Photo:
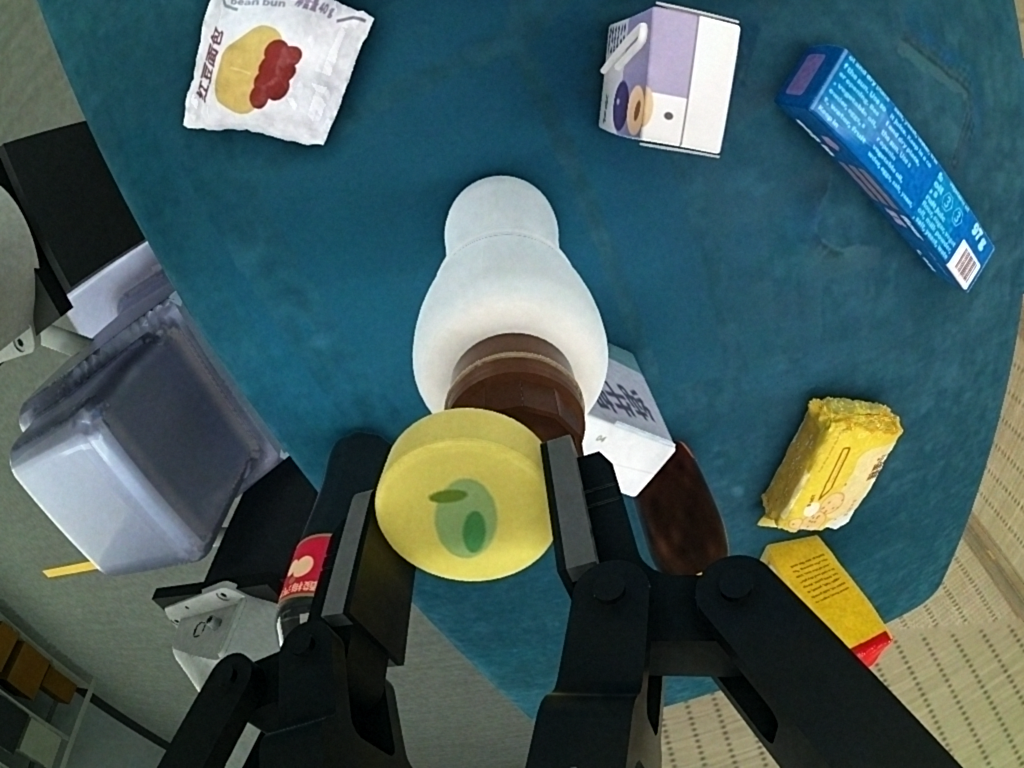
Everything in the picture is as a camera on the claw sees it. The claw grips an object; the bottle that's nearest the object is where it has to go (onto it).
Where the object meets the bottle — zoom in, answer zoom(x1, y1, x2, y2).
zoom(270, 310, 610, 650)
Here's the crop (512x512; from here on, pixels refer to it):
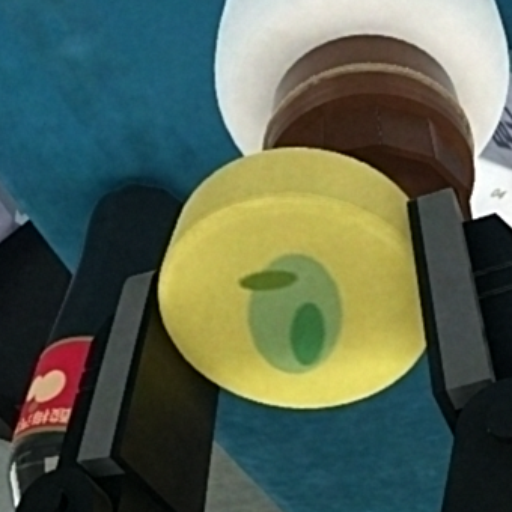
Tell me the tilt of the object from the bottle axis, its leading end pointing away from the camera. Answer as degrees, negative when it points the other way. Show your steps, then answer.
If it were straight, the object would be seen about 43° from end-on
It's seen about 37° from end-on
Its tail end leans 43 - 37 = 6° nearer to the camera, so its leading end points further from the camera
So: 6
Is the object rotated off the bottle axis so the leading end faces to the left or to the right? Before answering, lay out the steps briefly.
Leading end at [302, 256]
10 mm back along its center line: [297, 296]
If it were straight, that would be at [300, 301]
The difference has a component of 3.0 px to the left
At about 6.78 px/mm, that's 3.0 / 6.78 = 0.4 mm
Its tail end leans asin(0.4 / 10) = 2° that way, so its leading end points to the right
So: Right
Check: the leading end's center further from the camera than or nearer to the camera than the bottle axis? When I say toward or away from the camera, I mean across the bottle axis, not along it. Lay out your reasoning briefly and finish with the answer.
Leading end at [302, 256], bottle at [373, 228]
Gap along the axis ≈ 8.9 mm
Pushed straight on, it lands at [303, 219]
Its miss has a component of 9.9 px nearer to the camera
Scale that way ≈ 4.55 px/mm
Offset = 9.9 / 4.55 = 2.2 mm
So: Nearer
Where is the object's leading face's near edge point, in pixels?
[297, 143]
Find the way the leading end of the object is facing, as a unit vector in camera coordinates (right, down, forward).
[0.01, -0.44, 0.90]
